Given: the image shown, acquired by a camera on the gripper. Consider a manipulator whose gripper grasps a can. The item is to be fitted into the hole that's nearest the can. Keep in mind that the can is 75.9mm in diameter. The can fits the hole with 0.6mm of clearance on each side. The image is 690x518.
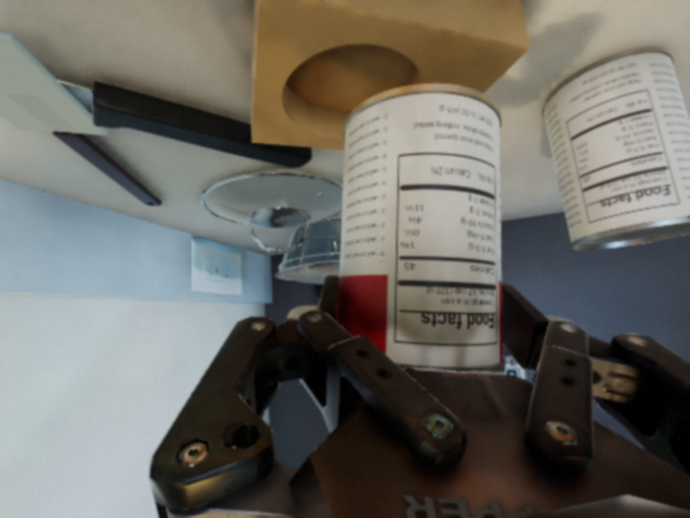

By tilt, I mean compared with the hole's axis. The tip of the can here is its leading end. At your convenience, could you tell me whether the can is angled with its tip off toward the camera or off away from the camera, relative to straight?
Toward
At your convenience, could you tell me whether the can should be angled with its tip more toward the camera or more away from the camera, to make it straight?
Away
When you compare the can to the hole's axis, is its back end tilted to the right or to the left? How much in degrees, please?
8° left
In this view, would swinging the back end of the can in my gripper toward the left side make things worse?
Yes
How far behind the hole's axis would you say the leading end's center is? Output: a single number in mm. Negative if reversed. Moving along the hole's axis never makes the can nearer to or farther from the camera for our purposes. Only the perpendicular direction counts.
-6.6
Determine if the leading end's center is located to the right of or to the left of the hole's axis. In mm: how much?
32.7 mm right
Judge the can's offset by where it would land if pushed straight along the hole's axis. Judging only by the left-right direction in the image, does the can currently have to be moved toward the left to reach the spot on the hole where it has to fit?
Yes
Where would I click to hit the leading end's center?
(418, 131)
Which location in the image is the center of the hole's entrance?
(352, 101)
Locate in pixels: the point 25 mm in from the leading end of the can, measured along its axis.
(417, 179)
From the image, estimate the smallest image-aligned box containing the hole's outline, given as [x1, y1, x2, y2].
[282, 44, 422, 138]
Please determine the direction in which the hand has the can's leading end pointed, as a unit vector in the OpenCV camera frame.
[0.04, -0.99, 0.11]
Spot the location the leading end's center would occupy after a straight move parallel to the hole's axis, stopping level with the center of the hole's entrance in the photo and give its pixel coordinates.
(411, 81)
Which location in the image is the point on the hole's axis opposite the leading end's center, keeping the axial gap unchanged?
(356, 148)
